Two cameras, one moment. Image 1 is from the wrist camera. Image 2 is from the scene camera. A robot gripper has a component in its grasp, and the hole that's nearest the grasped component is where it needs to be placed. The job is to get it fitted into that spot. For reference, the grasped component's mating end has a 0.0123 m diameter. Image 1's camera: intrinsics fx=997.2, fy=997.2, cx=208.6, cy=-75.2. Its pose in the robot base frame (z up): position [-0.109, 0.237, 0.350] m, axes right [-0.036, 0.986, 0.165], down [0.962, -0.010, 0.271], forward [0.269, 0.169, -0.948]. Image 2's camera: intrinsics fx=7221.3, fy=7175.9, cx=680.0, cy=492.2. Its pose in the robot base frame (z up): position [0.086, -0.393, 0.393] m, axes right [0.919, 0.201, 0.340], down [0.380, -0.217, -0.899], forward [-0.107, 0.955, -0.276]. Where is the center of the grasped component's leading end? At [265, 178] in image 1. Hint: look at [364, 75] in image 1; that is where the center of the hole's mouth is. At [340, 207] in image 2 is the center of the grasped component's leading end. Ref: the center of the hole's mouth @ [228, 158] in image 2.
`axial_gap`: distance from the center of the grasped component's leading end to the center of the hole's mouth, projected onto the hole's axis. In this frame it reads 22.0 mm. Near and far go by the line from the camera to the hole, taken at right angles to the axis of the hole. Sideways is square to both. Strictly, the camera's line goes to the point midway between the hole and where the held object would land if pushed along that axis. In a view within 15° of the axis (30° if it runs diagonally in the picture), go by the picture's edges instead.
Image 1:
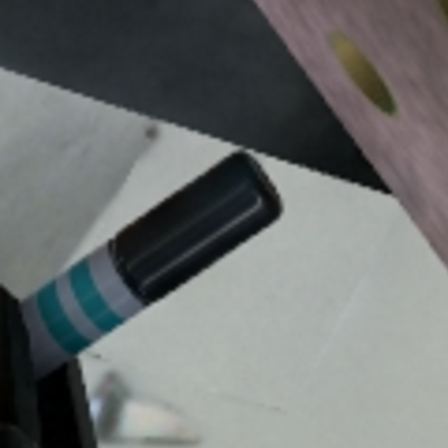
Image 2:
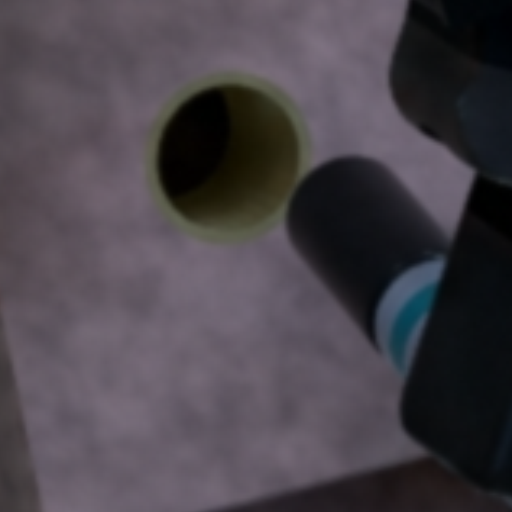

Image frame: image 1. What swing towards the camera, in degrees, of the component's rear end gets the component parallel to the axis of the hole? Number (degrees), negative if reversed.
+16
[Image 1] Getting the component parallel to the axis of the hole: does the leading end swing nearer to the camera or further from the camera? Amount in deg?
Further, 16°
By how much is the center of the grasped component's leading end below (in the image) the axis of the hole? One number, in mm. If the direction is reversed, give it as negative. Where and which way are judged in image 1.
+3.6
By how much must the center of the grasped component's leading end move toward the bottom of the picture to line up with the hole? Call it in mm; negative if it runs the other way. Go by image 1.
-3.6
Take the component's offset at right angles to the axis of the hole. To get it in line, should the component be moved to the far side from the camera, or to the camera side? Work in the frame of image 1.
To the camera side, 3.2 mm.
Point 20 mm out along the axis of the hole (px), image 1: [263, 150]
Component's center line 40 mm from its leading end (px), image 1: [59, 320]
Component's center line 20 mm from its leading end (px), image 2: [412, 291]
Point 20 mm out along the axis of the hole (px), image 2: [291, 185]
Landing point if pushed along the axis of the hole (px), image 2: [270, 176]
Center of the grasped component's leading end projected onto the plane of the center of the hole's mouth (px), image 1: [374, 97]
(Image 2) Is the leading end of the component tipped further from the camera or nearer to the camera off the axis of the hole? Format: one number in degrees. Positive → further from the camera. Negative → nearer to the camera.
-9
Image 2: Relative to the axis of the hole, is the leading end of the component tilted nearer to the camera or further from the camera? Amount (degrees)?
Nearer, 9°
